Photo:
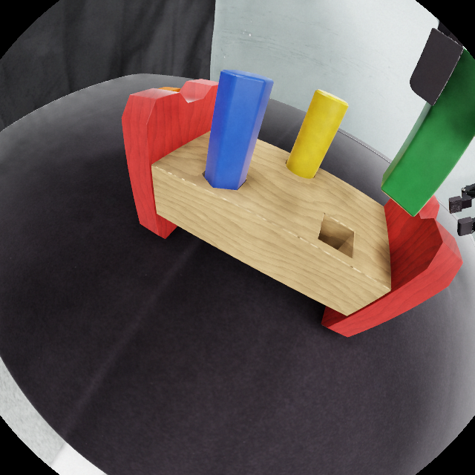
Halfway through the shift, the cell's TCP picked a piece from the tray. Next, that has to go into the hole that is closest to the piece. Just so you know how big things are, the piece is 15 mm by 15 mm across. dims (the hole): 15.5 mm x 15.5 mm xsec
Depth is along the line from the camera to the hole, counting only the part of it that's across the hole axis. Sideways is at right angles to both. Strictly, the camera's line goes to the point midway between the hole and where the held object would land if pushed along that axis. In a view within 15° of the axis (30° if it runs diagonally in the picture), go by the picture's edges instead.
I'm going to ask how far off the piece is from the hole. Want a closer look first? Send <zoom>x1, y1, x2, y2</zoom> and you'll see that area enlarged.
<zoom>235, 100, 475, 340</zoom>
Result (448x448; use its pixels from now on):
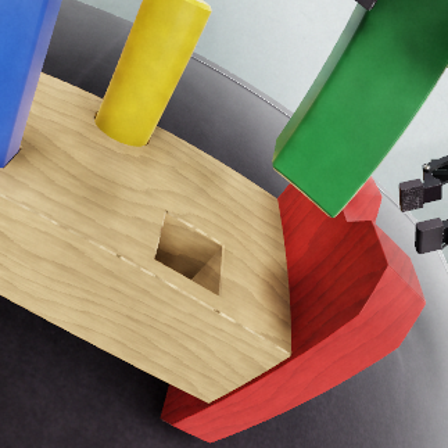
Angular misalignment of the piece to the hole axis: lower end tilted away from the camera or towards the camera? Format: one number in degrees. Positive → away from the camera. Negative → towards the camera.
0
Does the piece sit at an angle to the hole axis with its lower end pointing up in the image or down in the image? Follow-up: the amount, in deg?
Down, 1°
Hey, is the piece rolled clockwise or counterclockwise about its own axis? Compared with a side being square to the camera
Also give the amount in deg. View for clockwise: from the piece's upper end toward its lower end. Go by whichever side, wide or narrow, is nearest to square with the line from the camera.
Counterclockwise, 13°
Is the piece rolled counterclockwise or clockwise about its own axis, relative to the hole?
Clockwise
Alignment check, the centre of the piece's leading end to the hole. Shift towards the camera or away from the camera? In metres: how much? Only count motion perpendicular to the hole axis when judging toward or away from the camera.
Towards, 0.0073 m
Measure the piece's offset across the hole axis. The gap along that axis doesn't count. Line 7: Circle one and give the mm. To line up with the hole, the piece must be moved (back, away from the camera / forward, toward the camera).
Forward, toward the camera, 7.3 mm
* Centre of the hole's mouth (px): (192, 251)
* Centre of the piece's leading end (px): (302, 178)
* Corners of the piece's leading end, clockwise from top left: (274, 141), (329, 188), (332, 223), (268, 167)
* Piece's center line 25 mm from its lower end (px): (378, 70)
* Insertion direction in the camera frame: [-0.19, 0.60, 0.78]
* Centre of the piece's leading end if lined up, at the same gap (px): (264, 160)
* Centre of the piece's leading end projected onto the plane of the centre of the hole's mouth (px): (229, 261)
